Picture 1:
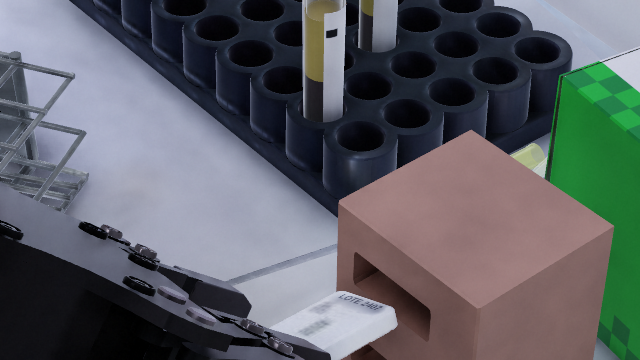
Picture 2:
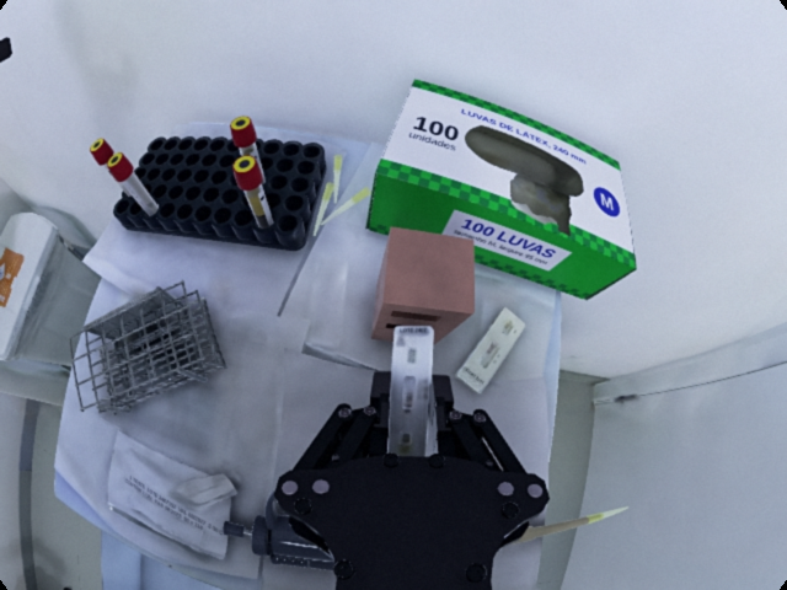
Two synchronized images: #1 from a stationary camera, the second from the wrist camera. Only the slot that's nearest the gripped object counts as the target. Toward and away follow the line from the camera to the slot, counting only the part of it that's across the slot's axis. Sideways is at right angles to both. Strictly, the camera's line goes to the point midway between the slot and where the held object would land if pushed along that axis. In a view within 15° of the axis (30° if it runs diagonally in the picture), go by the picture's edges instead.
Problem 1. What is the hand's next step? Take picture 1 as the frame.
Turn the gripped object 22° clockwise, as seen from its back end. Then slide it straight in.

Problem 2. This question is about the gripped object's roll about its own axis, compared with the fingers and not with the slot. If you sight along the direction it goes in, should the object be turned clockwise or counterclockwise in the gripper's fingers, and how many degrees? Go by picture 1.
Clockwise, 15 degrees

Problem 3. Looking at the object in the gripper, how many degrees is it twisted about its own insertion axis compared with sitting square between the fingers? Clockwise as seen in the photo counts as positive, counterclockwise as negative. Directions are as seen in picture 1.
-15°
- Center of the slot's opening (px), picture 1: (391, 296)
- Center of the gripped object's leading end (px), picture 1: (370, 306)
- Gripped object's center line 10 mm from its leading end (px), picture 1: (336, 325)
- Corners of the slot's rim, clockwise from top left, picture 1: (354, 250), (431, 310), (428, 343), (353, 283)
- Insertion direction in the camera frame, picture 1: [0.76, -0.40, 0.51]
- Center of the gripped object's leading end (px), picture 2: (414, 327)
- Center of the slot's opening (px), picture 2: (415, 316)
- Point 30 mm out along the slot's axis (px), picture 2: (411, 373)
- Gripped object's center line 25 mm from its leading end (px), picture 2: (411, 374)
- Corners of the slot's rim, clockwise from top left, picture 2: (392, 310), (442, 316), (437, 321), (390, 316)
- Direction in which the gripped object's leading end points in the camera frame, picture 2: [0.08, -0.92, 0.38]
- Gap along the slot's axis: 5.8 mm
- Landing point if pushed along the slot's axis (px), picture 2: (414, 316)
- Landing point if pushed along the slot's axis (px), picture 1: (389, 295)
